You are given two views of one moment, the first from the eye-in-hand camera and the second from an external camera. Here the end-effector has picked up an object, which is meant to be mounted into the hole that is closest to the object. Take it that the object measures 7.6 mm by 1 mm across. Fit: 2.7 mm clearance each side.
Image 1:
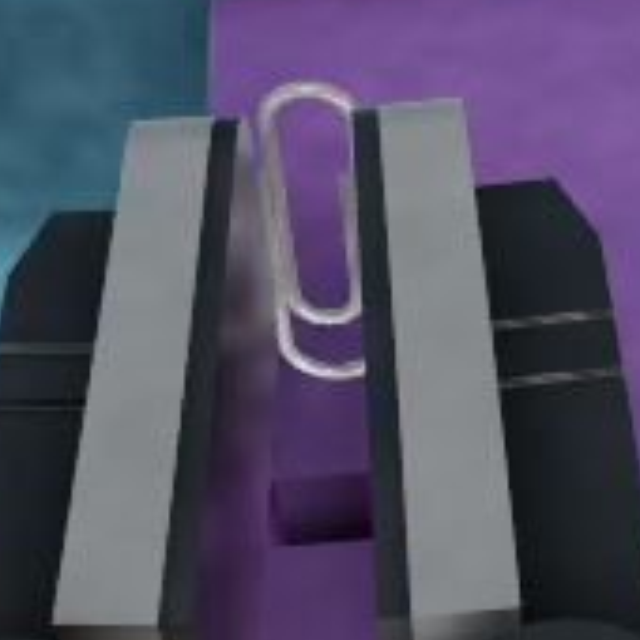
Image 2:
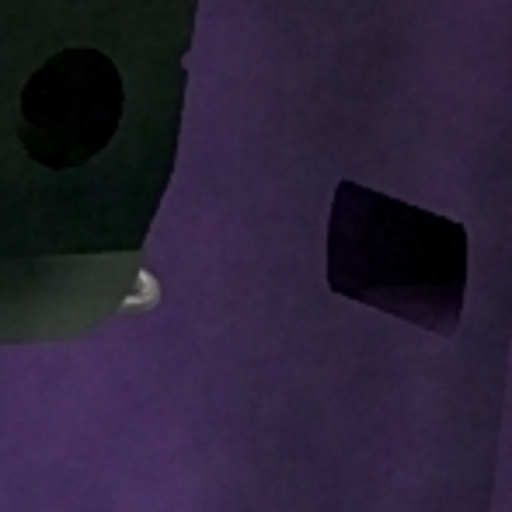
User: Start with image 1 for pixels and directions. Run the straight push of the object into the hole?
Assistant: Not yet. Twist the object 8 degrees counterclockwise, as seen from its rear end. Then guide it straight in.
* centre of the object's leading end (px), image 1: [336, 375]
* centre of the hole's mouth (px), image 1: [346, 507]
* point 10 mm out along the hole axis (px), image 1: [336, 433]
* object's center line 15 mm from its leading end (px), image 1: [318, 237]
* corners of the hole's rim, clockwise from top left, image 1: [263, 480], [427, 466], [432, 533], [263, 548]
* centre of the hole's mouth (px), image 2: [395, 257]
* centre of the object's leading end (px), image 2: [149, 280]
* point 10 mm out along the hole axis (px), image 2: [248, 265]
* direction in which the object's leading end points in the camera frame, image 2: [0.84, -0.07, 0.54]
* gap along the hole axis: 16 mm
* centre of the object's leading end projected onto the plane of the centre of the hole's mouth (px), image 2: [388, 267]
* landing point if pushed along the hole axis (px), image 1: [353, 499]
